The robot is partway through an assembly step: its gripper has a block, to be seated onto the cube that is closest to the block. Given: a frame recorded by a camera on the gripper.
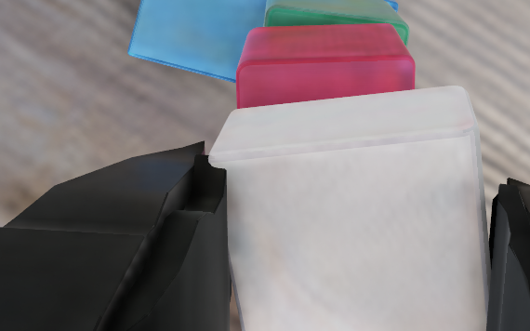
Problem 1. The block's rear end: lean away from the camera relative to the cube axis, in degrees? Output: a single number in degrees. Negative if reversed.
3
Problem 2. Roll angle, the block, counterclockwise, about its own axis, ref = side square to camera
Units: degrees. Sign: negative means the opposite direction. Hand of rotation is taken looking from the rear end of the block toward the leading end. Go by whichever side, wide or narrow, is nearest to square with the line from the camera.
11
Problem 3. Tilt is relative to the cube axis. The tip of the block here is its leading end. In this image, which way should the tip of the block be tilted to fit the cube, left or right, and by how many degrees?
Left, 8 degrees
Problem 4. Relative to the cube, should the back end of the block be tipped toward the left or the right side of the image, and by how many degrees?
Toward the right side, 8 degrees
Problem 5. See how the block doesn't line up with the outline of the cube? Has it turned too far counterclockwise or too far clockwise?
counterclockwise
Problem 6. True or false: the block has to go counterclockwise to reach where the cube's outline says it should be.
False.
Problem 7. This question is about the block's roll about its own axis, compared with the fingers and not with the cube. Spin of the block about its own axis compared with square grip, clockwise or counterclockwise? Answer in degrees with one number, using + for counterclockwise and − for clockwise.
10
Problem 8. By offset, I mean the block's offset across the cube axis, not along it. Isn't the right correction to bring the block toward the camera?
No
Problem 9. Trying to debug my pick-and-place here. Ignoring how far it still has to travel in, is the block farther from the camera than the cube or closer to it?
Closer
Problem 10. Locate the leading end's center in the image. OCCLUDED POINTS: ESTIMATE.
(360, 196)
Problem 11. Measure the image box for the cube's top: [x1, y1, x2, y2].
[234, 56, 417, 234]
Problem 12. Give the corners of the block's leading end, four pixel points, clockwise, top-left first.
(228, 107), (465, 81), (483, 280), (266, 299)
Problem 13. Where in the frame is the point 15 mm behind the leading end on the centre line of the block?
(356, 258)
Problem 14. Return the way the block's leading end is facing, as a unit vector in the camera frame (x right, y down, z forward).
[0.04, -0.31, 0.95]
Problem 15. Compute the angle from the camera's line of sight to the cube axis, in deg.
20°
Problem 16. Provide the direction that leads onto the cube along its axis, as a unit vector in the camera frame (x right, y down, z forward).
[-0.09, -0.24, 0.97]
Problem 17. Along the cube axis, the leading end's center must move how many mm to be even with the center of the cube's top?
26 mm
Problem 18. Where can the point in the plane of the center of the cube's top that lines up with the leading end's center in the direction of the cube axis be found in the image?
(345, 134)
